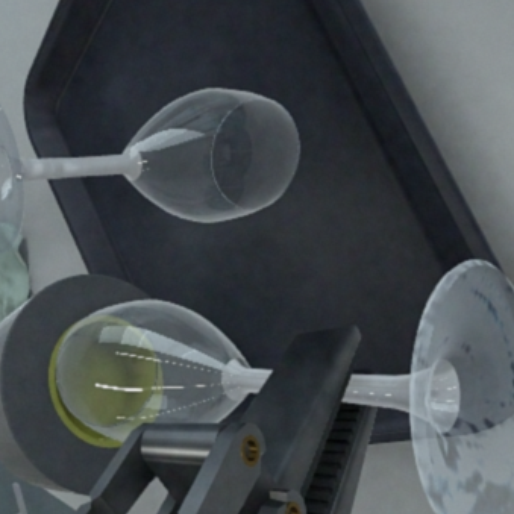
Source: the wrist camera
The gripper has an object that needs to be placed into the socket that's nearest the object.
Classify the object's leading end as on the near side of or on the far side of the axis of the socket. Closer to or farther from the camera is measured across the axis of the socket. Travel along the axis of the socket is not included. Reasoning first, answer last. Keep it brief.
Leading end at (109, 369), socket at (110, 379)
Gap along the axis ≈ 10.5 mm
Pushed straight in, it lands at (101, 371)
Its miss has a component of 7.3 px to the near side
Scale that way ≈ 1.33 px/mm
Offset = 7.3 / 1.33 = 5.5 mm
So: Near side

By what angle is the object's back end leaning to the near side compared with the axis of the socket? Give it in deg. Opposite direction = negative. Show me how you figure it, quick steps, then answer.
Leading end at (109, 369)
50 mm back along its center line: (155, 372)
If it were straight, that would be at (158, 354)
The difference has a component of 6.8 px to the near side
At about 1.5 px/mm, that's 6.8 / 1.5 = 4.5 mm
Its back end leans asin(4.5 / 50) = 5° that way, so its leading end points to the far side
So: 5

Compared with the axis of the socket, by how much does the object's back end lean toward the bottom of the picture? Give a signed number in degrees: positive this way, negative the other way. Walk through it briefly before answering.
Leading end at (109, 369)
50 mm back along its center line: (155, 372)
If it were straight, that would be at (158, 354)
The difference has a component of 16.8 px toward the bottom of the picture
At about 1.91 px/mm, that's 16.8 / 1.91 = 8.8 mm
Its back end leans asin(8.8 / 50) = 10° that way, so its leading end points toward the top of the picture
So: 10
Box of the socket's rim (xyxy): [54, 321, 158, 440]
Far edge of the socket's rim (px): (156, 365)
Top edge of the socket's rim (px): (94, 321)
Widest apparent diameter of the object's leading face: 115 px
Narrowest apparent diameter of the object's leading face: 101 px
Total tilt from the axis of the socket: 11°
